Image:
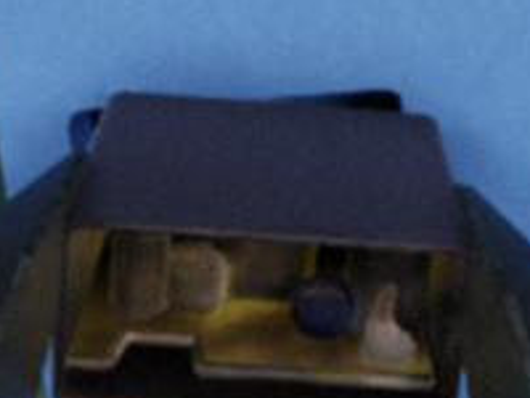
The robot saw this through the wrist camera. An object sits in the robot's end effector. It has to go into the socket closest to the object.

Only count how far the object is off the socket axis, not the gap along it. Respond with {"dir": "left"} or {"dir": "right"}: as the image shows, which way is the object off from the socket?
{"dir": "right"}

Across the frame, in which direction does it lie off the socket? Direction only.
right

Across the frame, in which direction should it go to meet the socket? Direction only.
left

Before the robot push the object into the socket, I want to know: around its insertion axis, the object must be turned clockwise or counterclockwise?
Counterclockwise

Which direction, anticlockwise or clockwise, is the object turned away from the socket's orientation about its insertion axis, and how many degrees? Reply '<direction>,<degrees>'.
clockwise,10

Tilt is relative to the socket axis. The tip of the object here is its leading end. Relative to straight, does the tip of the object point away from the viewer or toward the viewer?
away

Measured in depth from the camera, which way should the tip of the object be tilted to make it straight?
Toward the camera

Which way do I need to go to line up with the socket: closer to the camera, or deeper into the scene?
Deeper into the scene.

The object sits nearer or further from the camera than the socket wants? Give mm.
Nearer, 2.4 mm.

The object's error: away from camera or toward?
Toward the camera.
